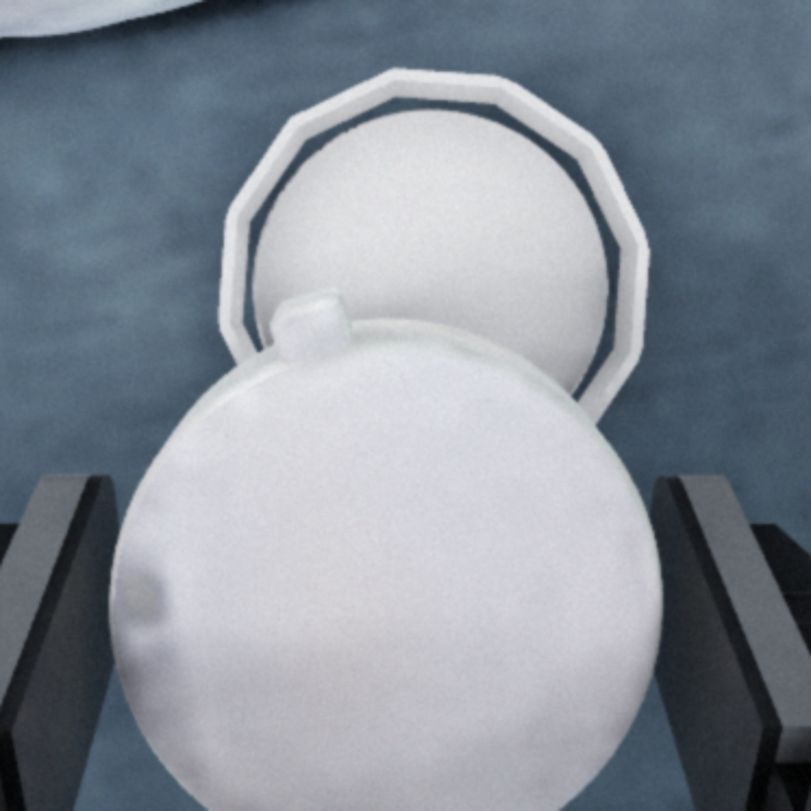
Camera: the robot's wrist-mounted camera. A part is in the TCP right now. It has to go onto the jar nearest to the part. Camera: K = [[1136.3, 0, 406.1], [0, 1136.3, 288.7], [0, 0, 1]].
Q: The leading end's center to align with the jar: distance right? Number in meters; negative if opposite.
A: 0.0053
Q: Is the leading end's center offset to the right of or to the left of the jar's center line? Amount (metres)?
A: Left, 0.0053 m
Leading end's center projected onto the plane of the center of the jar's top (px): [387, 539]
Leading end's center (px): [386, 563]
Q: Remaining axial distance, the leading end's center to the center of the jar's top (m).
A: Unclear from nearly end-on: roughly 0.0050 to 0.0200 m. A look from the side would help.
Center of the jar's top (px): [433, 283]
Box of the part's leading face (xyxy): [135, 318, 633, 795]
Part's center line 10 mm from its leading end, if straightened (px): [385, 587]
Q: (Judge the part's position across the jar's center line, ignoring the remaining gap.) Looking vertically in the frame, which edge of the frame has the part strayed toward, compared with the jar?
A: The bottom edge
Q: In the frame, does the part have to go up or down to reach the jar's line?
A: It has to go up in the frame.
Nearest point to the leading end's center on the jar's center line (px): [436, 281]
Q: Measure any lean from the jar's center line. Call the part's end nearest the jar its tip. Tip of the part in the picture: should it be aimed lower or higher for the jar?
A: lower
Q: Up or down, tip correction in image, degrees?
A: Down 9°
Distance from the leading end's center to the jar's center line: 0.0303 m
